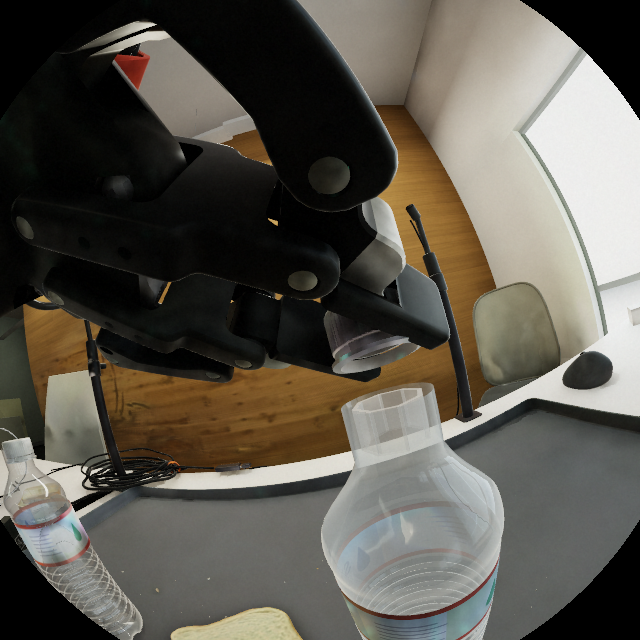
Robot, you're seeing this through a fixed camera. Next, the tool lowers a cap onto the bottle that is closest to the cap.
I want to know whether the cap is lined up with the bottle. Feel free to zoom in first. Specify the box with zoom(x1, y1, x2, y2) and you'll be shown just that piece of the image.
zoom(300, 310, 450, 460)
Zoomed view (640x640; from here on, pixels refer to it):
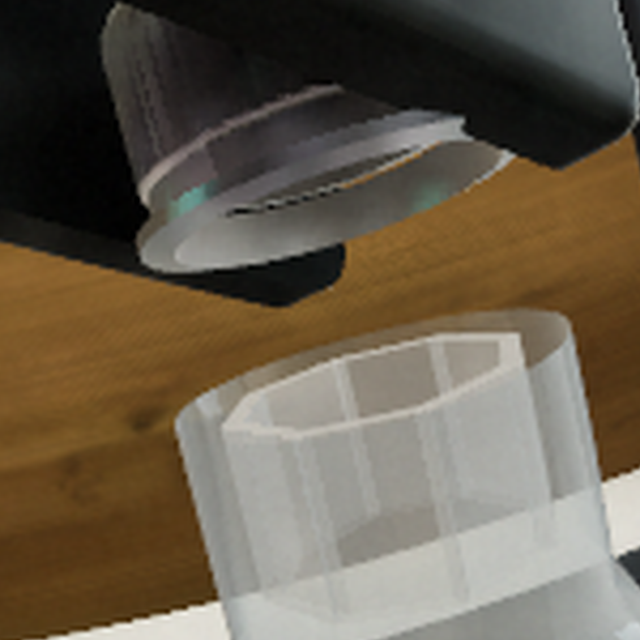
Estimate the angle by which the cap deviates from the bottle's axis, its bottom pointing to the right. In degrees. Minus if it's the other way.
3
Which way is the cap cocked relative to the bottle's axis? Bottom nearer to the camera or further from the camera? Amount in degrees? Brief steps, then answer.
If it were straight, the cap would be seen about 86° from end-on
It's seen about 102° from end-on
Its top leans 102 - 86 = 16° further from the camera, so its bottom points nearer to the camera
Answer: Nearer, 16 deg
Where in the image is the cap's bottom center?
(341, 210)
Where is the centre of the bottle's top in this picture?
(375, 380)
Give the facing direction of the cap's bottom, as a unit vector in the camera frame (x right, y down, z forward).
[0.23, 0.88, -0.40]
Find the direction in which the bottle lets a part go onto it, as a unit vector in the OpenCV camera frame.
[0.24, 0.96, -0.13]
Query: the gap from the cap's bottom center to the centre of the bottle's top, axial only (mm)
11.8 mm
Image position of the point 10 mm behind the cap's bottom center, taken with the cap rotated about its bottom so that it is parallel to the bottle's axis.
(303, 65)
